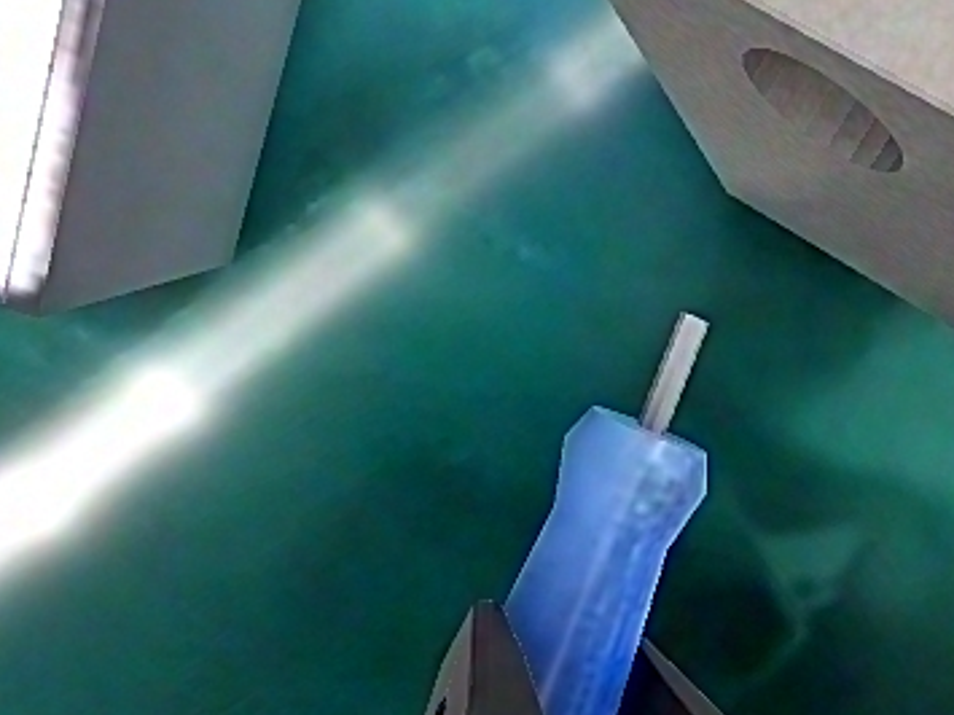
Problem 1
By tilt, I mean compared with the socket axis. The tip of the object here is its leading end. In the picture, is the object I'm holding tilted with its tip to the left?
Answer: Yes
